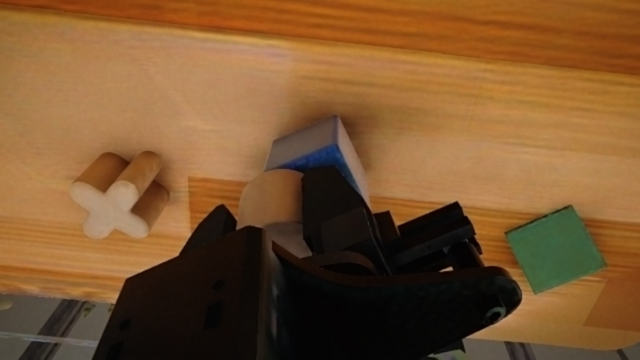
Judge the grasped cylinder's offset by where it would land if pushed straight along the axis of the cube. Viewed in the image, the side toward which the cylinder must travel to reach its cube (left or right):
Right
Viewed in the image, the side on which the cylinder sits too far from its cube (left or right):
Left
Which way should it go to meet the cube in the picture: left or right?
Right
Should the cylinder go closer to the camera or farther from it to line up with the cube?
Closer
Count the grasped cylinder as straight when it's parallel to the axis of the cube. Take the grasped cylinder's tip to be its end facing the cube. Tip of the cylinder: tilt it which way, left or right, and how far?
7.3° to the right
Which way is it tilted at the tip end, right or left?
left
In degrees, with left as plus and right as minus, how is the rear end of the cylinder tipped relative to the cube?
-7.3°
